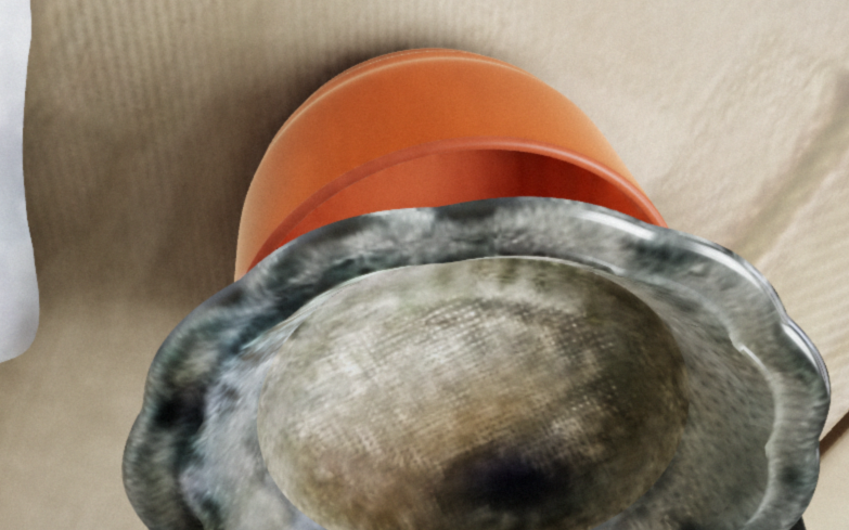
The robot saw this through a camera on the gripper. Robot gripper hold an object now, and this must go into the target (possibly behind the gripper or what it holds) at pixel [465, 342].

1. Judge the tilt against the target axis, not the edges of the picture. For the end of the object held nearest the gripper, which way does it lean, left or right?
left
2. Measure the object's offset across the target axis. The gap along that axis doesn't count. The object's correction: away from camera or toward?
Away from the camera.
